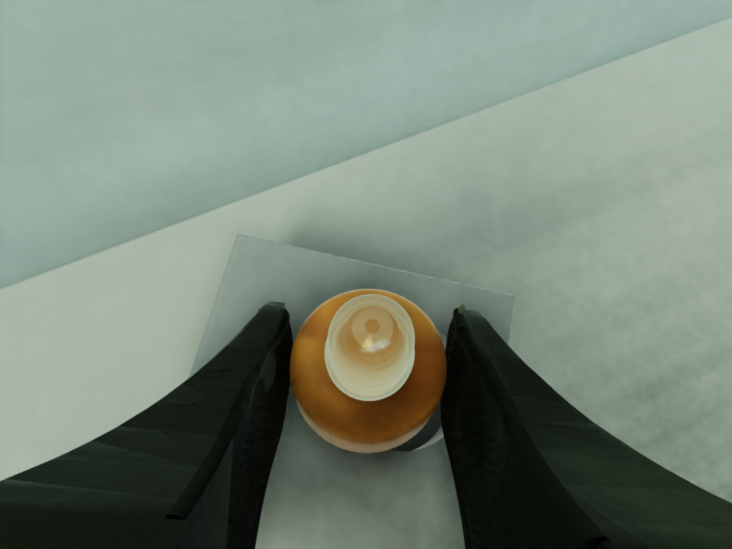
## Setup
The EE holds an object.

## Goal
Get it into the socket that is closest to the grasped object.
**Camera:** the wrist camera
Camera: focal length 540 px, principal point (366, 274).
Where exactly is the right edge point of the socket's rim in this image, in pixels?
(466, 382)
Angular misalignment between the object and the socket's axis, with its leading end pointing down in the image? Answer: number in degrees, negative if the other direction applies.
1
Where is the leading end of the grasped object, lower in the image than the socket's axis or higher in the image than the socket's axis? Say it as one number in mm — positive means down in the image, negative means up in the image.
1.1
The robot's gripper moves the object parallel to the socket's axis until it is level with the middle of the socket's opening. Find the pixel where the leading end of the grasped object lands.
(365, 386)
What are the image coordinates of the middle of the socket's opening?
(401, 382)
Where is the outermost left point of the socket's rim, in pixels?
(335, 381)
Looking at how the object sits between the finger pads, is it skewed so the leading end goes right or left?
Right
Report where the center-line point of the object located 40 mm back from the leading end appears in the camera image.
(369, 329)
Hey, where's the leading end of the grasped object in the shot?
(366, 375)
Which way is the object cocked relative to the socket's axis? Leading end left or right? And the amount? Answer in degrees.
Right, 1°
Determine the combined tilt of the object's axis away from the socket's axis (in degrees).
2°
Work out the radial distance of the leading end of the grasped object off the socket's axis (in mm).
9.2 mm
